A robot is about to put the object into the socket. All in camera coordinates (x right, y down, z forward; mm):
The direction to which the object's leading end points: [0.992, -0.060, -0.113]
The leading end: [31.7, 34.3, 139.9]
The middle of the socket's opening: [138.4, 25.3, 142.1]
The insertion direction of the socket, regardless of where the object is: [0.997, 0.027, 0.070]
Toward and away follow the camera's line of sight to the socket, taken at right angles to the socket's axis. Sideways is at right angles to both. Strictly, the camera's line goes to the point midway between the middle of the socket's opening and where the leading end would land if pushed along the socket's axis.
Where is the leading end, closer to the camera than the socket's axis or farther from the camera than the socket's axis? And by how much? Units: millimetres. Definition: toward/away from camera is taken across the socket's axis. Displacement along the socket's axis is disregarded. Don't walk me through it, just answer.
farther, 7.4 mm
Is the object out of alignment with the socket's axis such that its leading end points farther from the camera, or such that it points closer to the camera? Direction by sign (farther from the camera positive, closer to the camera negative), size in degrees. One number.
-11
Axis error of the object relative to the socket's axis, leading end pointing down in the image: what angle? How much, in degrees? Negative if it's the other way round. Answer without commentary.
-3
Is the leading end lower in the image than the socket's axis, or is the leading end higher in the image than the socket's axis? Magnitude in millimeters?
lower, 10.7 mm
